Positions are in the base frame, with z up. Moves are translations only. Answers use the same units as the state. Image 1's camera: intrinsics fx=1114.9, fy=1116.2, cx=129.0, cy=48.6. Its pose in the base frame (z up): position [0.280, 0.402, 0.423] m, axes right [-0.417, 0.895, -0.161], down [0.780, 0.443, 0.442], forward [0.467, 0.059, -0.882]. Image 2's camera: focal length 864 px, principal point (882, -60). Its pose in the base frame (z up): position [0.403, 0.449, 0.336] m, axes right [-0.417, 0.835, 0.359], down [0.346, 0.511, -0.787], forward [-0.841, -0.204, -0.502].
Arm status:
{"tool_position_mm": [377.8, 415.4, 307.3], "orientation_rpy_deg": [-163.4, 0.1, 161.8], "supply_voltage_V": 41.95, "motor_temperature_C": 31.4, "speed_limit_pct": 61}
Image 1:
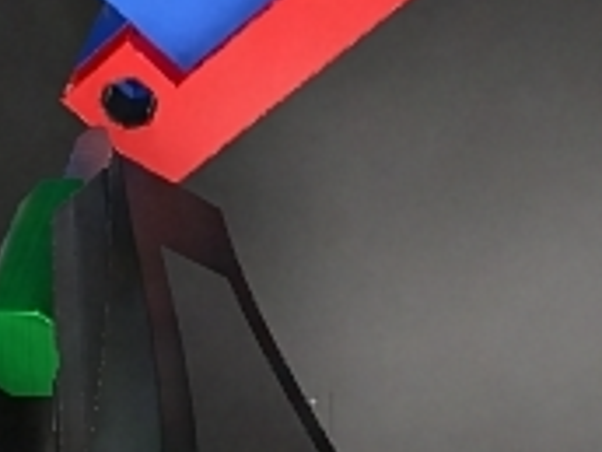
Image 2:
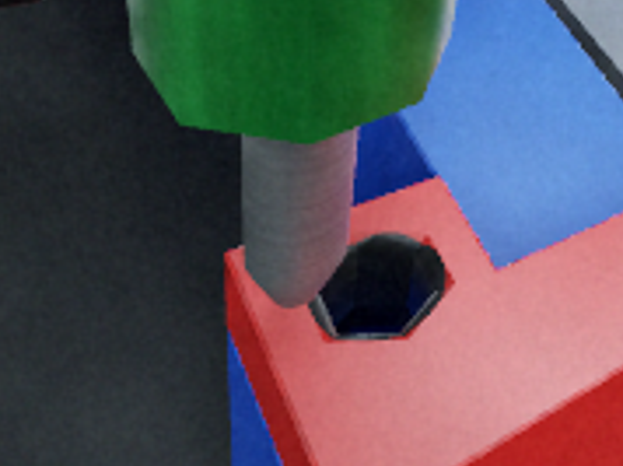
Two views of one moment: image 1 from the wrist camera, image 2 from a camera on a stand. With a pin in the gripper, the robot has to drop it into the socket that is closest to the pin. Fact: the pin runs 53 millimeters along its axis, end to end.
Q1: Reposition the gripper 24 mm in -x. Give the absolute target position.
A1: [353.8, 415.4, 307.3]
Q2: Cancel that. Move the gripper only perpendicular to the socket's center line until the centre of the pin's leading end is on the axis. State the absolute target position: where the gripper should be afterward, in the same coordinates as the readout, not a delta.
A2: [372.5, 417.5, 307.3]
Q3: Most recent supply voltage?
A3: 41.95 V
